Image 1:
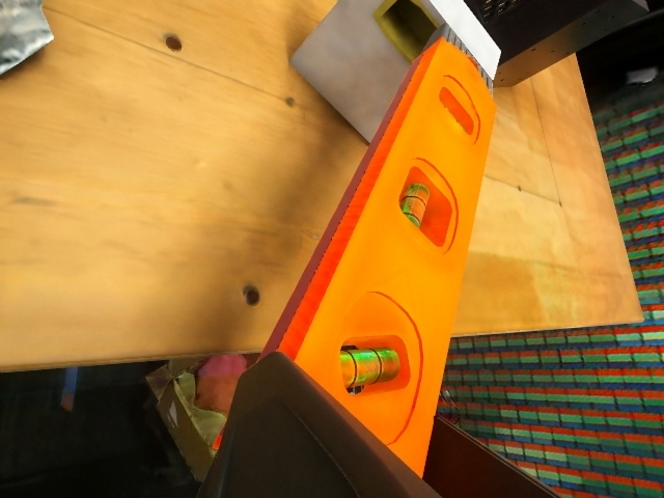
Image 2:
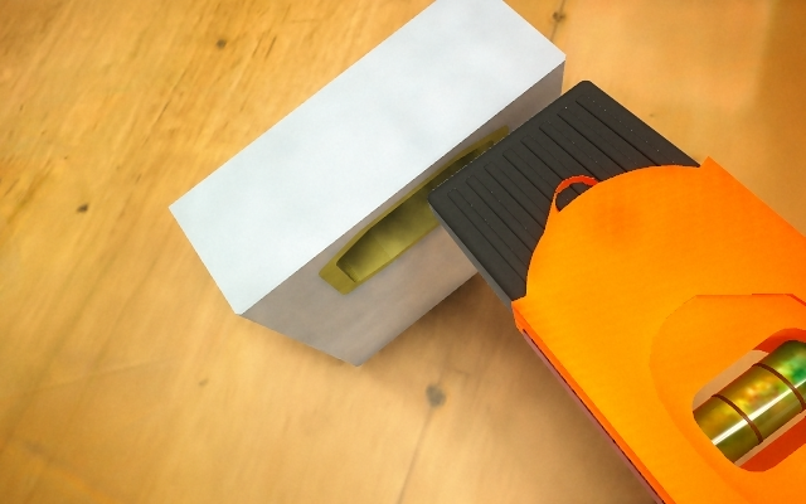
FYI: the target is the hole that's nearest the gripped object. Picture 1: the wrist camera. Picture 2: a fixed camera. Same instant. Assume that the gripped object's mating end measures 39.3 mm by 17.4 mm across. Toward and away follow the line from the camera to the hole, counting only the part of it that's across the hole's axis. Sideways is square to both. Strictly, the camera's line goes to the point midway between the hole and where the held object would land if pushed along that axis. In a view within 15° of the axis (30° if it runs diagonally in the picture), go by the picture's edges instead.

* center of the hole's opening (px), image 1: x=418, y=39
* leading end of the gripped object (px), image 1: x=463, y=58
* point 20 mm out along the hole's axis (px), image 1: x=409, y=59
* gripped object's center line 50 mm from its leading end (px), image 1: x=445, y=107
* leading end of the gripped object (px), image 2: x=506, y=145
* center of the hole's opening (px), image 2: x=420, y=214
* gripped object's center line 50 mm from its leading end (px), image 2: x=697, y=344
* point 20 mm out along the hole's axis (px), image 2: x=477, y=279
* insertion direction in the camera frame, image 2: [-0.59, -0.72, 0.36]
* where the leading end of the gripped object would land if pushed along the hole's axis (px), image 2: x=486, y=126
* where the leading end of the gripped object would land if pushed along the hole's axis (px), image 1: x=465, y=52
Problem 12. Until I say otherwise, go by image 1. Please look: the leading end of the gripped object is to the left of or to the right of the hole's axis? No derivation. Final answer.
right
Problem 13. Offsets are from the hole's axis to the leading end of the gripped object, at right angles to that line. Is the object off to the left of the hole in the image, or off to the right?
It's off to the right.
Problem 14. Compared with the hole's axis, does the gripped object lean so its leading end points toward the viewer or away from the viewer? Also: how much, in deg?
away, 4°
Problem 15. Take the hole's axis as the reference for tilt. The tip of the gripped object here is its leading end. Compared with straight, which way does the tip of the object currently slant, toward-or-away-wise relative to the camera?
Away from the camera
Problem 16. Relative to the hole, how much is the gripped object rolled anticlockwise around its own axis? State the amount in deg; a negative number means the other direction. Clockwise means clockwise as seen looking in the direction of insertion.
0
